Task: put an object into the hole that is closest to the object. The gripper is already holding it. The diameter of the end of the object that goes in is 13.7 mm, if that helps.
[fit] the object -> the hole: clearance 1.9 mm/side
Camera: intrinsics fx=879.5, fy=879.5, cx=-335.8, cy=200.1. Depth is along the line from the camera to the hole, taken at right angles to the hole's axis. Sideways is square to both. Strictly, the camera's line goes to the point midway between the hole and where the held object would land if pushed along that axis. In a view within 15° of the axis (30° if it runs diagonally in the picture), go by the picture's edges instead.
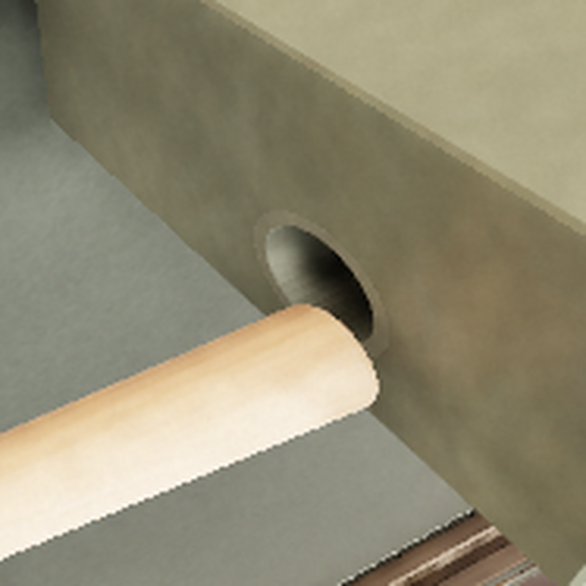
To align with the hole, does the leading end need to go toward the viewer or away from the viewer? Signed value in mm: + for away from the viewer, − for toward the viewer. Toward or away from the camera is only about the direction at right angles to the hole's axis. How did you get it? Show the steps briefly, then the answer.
Leading end at (341, 349), hole at (316, 283)
Gap along the axis ≈ 5.0 mm
Pushed straight in, it lands at (379, 331)
Its miss has a component of 20.6 px toward the viewer
Scale that way ≈ 4.16 px/mm
Offset = 20.6 / 4.16 = 5.0 mm
Final answer: 5.0
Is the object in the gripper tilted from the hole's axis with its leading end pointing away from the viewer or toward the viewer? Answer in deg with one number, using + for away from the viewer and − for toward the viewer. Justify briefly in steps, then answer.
If it were straight, the object would be seen about 64° from end-on
It's seen about 69° from end-on
Its rear end leans 69 - 64 = 5° away from the viewer, so its leading end points toward the viewer
Final answer: -5
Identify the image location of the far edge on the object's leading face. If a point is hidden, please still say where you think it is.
(321, 356)
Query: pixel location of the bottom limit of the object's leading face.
(379, 400)
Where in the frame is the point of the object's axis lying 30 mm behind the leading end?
(109, 448)
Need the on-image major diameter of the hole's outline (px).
146 px
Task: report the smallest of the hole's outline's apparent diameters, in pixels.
67 px
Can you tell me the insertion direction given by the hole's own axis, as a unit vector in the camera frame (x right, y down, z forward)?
[0.89, -0.44, -0.06]
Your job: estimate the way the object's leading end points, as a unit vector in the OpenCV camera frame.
[0.88, -0.45, -0.15]
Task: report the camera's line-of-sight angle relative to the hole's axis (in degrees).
63 degrees
